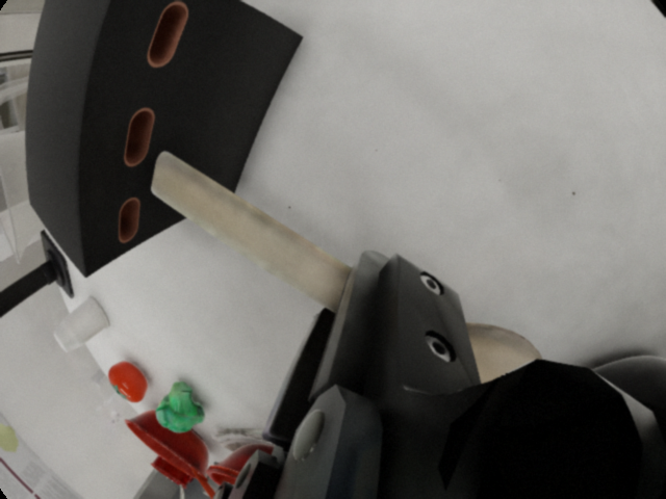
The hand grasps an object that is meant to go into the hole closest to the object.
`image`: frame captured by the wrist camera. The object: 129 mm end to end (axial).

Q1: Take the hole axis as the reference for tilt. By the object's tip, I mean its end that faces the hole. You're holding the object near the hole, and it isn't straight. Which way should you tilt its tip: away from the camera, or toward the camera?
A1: away
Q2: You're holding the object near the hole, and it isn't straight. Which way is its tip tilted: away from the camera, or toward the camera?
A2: toward
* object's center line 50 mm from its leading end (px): [316, 275]
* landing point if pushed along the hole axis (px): [140, 159]
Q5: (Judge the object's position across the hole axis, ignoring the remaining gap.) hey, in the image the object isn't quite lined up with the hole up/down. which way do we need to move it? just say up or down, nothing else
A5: up
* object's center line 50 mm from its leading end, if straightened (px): [316, 277]
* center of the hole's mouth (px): [139, 137]
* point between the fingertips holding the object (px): [373, 305]
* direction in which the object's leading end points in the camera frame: [-0.85, -0.53, -0.05]
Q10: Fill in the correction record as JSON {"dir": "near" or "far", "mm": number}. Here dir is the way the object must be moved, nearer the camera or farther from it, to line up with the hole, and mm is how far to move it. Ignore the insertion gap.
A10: {"dir": "near", "mm": 5.6}
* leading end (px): [157, 171]
